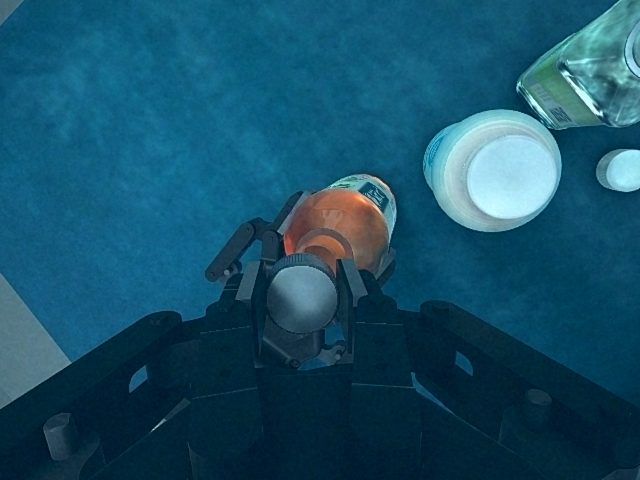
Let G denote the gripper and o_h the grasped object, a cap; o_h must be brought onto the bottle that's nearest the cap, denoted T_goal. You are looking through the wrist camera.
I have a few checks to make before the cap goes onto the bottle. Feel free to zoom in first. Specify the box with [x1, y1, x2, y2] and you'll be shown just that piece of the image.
[250, 180, 400, 330]
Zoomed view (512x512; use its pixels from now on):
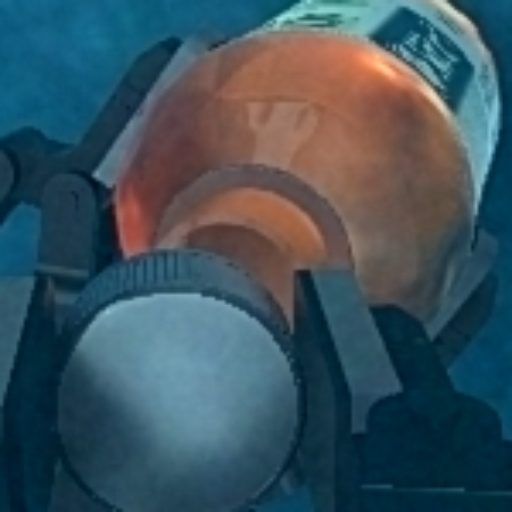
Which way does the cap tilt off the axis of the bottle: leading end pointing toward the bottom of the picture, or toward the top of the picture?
down
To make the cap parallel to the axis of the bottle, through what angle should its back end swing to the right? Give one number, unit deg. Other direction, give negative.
-15.4
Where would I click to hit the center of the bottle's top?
x=226, y=296
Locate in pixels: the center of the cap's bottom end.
x=176, y=364
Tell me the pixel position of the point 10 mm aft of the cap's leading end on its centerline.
x=177, y=389
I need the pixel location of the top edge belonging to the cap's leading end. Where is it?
x=174, y=247
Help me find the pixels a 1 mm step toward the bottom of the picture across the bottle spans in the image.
6.6
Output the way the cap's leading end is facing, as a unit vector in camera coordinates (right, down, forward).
[-0.06, -0.19, 0.98]
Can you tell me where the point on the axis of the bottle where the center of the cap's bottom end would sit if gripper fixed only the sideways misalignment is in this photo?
x=175, y=364
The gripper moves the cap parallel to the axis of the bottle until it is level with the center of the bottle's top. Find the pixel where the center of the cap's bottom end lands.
x=227, y=296
